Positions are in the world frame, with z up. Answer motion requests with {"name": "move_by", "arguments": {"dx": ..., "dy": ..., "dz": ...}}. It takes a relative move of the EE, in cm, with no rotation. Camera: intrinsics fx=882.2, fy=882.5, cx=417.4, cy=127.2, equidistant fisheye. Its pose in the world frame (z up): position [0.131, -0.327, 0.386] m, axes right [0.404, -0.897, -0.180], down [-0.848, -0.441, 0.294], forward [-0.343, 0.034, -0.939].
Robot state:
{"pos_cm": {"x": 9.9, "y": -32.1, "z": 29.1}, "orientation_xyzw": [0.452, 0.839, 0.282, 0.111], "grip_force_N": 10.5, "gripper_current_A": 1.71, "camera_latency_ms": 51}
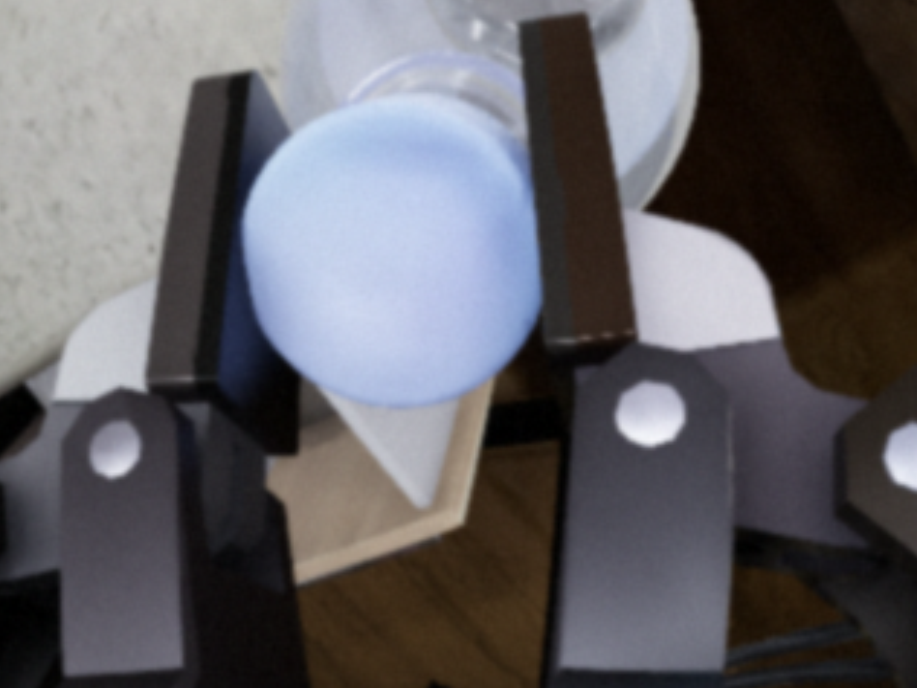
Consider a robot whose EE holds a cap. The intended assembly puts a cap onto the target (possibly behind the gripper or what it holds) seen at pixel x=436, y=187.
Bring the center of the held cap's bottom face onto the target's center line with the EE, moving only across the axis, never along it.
{"name": "move_by", "arguments": {"dx": 0.3, "dy": 0.0, "dz": 0.0}}
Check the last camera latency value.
51 ms
